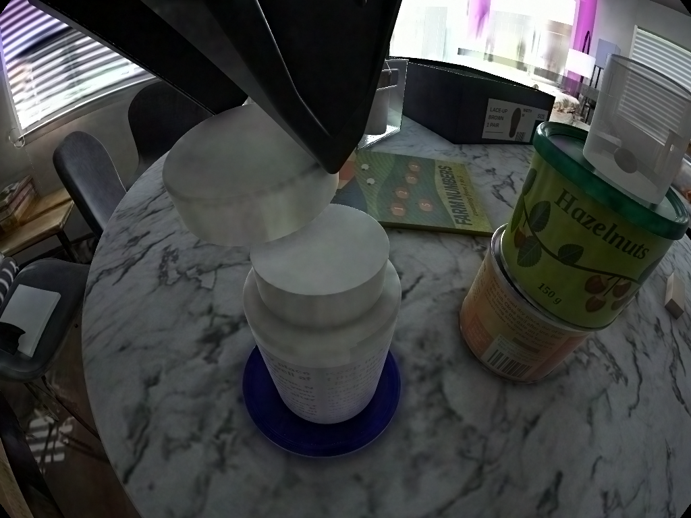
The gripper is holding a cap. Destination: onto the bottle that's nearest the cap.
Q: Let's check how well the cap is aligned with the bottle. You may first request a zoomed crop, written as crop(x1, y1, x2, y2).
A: crop(140, 80, 510, 450)
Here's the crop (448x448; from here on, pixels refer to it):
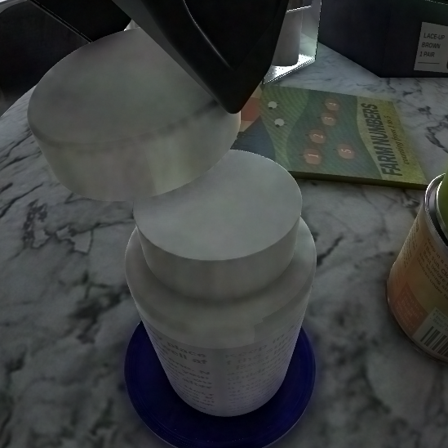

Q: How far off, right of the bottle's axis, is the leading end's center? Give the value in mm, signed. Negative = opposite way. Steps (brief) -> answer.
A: Leading end at (141, 124), bottle at (217, 194)
Gap along the axis ≈ 14.6 mm
Pushed straight on, it lands at (150, 174)
Its miss has a component of 63.9 px left
Scale that way ≈ 4.05 px/mm
Offset = 63.9 / 4.05 = 15.8 mm
So: -15.8

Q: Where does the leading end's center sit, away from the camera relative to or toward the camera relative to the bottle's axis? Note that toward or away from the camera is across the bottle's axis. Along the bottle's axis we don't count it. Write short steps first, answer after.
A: Leading end at (141, 124), bottle at (217, 194)
Gap along the axis ≈ 14.6 mm
Pushed straight on, it lands at (150, 174)
Its miss has a component of 28.7 px away from the camera
Scale that way ≈ 2.48 px/mm
Offset = 28.7 / 2.48 = 11.6 mm
So: away

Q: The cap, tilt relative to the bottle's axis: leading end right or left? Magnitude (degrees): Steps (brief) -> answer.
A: Leading end at (141, 124)
10 mm back along its center line: (132, 89)
If it were straight, that would be at (136, 85)
The difference has a component of 2.8 px left
At about 4.52 px/mm, that's 2.8 / 4.52 = 0.6 mm
Its back end leans asin(0.6 / 10) = 3° that way, so its leading end points right
So: 3° right

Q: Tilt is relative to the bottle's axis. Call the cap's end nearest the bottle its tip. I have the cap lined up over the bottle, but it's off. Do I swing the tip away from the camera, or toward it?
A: Toward the camera.

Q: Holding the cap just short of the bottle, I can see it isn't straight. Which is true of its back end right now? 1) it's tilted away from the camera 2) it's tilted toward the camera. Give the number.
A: 2
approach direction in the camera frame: [-0.02, 0.73, 0.69]
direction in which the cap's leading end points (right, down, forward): [-0.01, 0.57, 0.82]
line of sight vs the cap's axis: 52°
